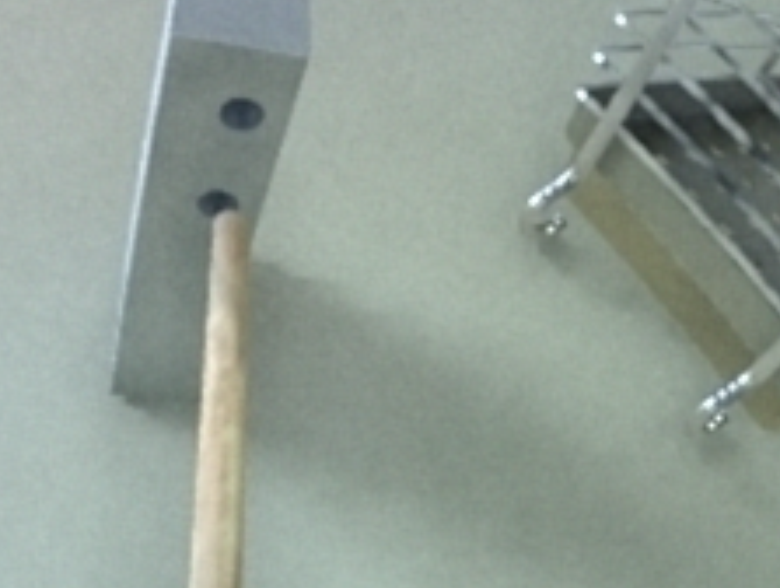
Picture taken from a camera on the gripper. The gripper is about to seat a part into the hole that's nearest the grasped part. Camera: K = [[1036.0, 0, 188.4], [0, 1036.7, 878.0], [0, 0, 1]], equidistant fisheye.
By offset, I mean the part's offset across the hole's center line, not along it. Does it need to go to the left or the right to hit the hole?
left
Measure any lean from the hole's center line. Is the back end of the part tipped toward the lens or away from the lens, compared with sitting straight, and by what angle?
Away from the lens, 7°
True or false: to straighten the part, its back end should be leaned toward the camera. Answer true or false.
true
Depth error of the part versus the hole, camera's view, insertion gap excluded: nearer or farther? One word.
nearer
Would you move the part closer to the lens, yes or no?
No
